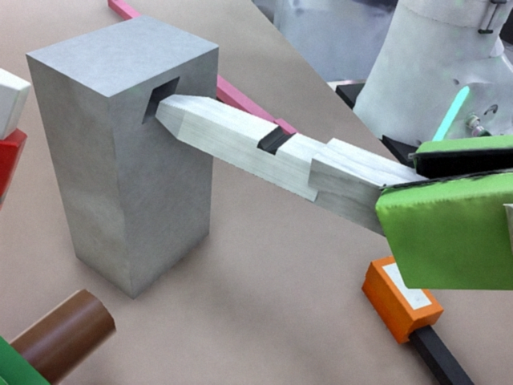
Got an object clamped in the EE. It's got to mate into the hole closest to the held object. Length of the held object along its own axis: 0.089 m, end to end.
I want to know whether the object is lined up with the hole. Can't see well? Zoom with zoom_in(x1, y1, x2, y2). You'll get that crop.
zoom_in(90, 0, 340, 250)
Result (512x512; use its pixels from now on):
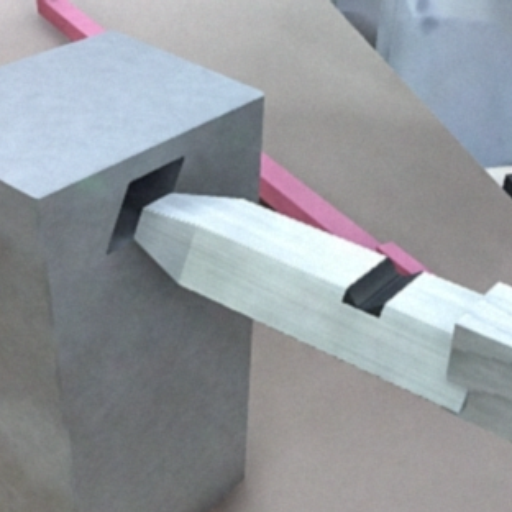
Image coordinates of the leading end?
[151, 215]
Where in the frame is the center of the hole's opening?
[145, 204]
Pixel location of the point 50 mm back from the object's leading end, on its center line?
[431, 335]
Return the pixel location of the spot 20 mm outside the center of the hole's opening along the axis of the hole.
[246, 255]
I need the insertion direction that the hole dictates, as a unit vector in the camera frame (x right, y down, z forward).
[-0.81, -0.45, 0.37]
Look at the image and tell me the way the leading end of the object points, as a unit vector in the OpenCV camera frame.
[-0.83, -0.40, 0.40]
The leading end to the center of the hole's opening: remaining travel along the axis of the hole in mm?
0.9 mm
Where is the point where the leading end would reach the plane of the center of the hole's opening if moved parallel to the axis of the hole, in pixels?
[146, 213]
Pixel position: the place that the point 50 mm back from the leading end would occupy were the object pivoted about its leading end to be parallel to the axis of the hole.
[425, 354]
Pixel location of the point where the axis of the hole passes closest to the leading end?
[150, 207]
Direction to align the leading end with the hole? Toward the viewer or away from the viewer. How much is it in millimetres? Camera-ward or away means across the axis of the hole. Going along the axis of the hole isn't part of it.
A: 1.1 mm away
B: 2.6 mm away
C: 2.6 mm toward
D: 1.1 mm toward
D
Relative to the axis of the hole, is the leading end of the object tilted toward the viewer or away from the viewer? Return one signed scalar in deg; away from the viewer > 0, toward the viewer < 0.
1
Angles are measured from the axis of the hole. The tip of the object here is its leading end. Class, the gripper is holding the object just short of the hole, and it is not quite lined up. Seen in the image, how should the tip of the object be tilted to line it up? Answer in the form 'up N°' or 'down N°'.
up 3°
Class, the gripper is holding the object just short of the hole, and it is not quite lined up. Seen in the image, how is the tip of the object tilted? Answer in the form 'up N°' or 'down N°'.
down 3°
